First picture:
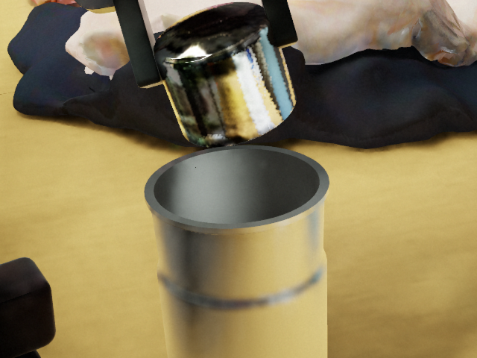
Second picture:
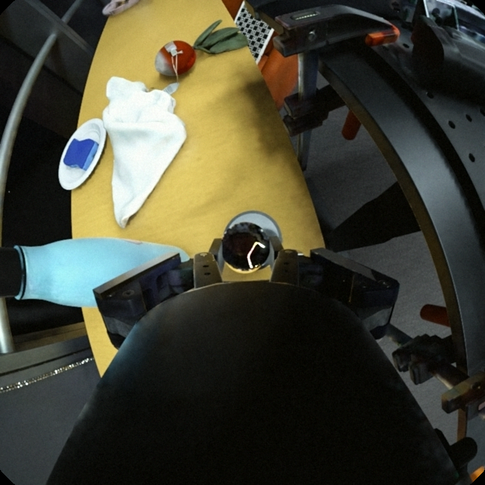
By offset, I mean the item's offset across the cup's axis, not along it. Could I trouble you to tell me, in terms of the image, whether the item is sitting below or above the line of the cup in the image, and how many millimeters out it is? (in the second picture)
Below, 11.5 mm

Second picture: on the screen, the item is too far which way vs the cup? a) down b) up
a

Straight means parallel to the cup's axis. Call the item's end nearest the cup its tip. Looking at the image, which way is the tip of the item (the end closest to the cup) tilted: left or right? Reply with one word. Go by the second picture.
left

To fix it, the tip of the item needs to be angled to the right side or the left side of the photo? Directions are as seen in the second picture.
It needs to be angled to the right side.

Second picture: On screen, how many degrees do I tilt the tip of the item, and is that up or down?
5°, up

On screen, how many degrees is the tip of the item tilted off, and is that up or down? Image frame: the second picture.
5°, down

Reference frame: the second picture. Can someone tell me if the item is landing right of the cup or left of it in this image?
It's landing left of it.

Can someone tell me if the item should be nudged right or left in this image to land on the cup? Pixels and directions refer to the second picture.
It should be nudged right.

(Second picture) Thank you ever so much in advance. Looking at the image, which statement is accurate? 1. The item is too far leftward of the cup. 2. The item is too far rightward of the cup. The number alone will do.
1
